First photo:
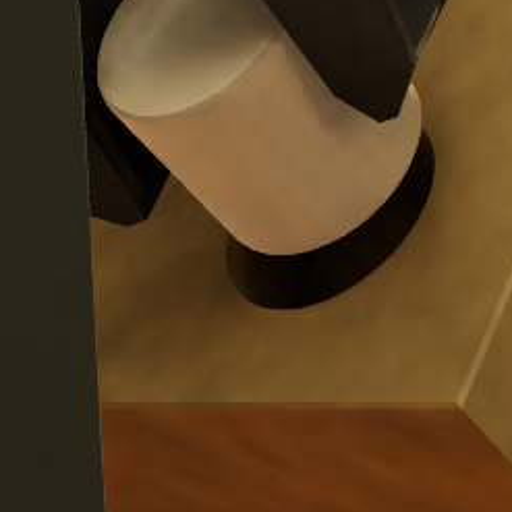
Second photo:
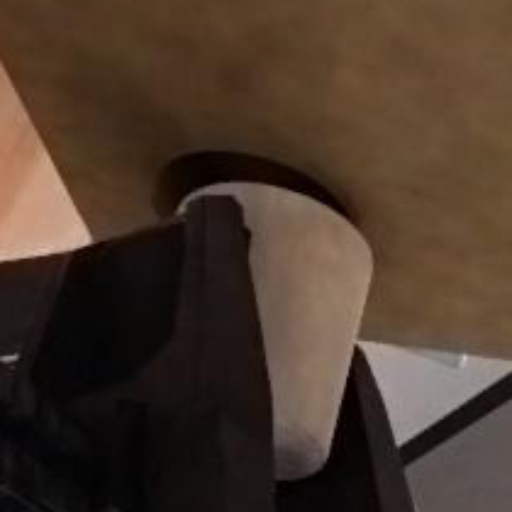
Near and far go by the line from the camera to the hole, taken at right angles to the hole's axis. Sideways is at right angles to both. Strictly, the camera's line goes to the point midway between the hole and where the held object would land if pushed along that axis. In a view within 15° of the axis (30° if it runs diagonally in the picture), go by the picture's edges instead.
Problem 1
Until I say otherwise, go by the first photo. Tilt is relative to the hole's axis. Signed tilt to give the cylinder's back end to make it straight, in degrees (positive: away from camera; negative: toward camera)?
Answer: +2°
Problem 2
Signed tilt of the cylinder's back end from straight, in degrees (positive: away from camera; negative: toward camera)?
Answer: -2°
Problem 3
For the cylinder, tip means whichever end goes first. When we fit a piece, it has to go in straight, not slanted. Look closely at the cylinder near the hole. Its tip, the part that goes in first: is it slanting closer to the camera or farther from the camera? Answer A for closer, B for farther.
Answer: B
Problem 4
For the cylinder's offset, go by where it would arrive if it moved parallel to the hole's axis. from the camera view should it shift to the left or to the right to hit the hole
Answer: to the left
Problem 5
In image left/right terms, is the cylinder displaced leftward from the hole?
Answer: No
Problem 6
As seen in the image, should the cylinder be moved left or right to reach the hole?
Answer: Left
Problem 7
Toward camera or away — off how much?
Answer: 3.0 mm away from the camera.
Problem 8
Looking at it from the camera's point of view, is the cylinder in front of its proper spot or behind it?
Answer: behind
